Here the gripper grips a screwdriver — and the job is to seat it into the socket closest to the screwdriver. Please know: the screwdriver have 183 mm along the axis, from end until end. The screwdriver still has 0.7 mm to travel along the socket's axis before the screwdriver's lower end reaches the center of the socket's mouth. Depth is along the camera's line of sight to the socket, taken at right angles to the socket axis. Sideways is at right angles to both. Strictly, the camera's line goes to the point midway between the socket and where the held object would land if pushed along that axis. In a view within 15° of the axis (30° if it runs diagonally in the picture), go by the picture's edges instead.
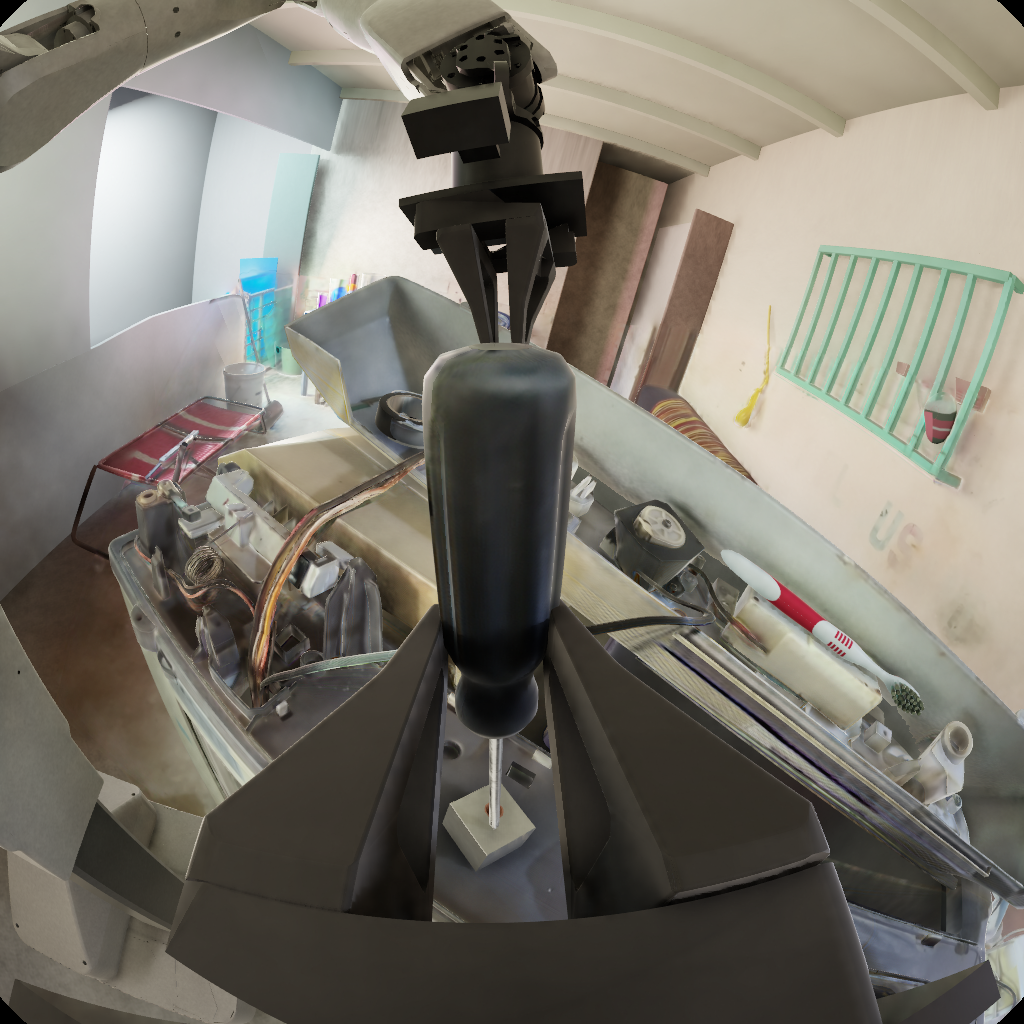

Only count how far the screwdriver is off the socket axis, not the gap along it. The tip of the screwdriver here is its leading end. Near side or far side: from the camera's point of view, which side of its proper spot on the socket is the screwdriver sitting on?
Near side

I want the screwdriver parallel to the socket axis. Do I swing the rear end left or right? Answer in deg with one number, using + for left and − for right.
-12

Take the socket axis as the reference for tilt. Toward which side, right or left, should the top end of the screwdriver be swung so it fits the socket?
right

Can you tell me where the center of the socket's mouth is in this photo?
(494, 810)

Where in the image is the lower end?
(494, 828)

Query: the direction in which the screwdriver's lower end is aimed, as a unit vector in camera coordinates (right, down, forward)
[-0.02, 0.86, 0.50]

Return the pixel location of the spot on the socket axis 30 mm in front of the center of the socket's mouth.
(510, 780)

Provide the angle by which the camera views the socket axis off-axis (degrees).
26

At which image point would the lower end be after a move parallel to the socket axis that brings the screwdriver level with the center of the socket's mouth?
(493, 829)
